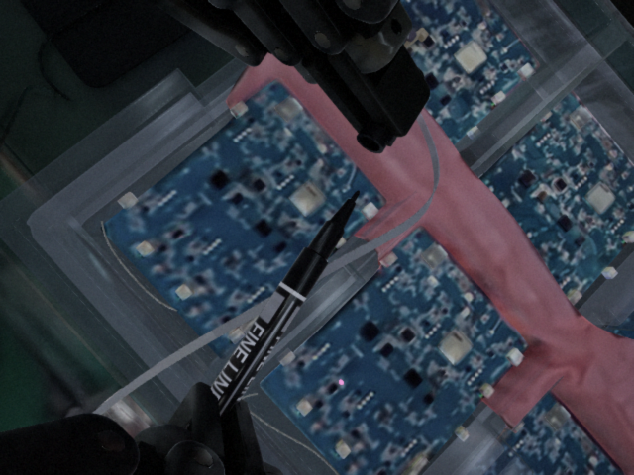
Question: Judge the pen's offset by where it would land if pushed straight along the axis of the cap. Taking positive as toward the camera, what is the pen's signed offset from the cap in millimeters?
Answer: +2.1 mm

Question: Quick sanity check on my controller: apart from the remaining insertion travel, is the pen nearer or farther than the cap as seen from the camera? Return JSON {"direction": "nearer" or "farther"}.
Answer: {"direction": "nearer"}

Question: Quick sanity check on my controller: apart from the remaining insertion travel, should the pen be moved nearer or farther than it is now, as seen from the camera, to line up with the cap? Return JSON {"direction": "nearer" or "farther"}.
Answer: {"direction": "farther"}

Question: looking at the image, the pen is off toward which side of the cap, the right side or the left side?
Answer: the right side

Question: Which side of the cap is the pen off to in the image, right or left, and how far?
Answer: Right, 5.8 mm
